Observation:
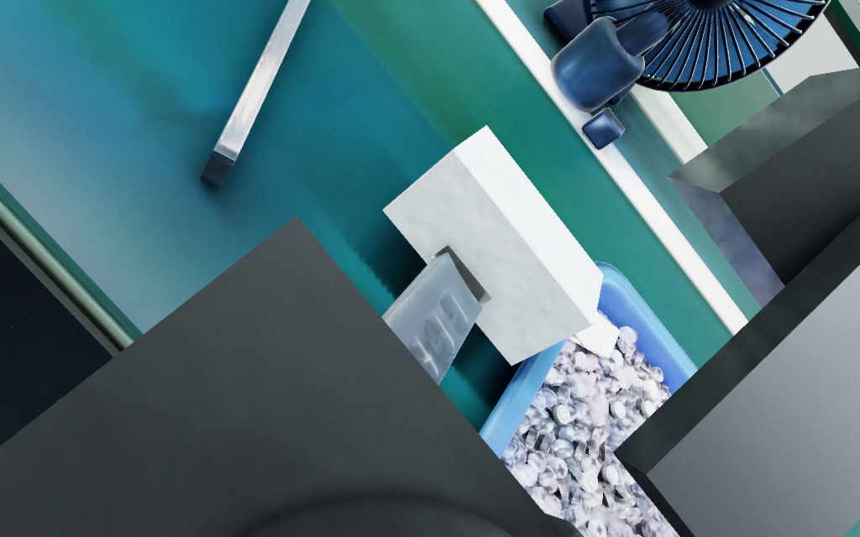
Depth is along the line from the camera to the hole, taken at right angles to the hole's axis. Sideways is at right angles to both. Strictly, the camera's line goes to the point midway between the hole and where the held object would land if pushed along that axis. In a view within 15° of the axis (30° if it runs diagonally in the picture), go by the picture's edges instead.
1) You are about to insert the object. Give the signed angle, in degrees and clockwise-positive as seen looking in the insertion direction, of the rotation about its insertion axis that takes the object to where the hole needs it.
-8°
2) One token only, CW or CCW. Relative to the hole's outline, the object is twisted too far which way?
CW
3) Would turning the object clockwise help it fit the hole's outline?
No.
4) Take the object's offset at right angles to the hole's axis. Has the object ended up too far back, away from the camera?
No
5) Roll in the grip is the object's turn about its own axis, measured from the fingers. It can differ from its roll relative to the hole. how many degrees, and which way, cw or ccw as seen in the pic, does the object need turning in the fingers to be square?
8° ccw
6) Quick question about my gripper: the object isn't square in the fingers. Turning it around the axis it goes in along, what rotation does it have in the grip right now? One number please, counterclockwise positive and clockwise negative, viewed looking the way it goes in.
-8°
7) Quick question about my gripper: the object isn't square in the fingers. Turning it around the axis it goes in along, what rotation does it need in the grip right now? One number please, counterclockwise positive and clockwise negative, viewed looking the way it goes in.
8°
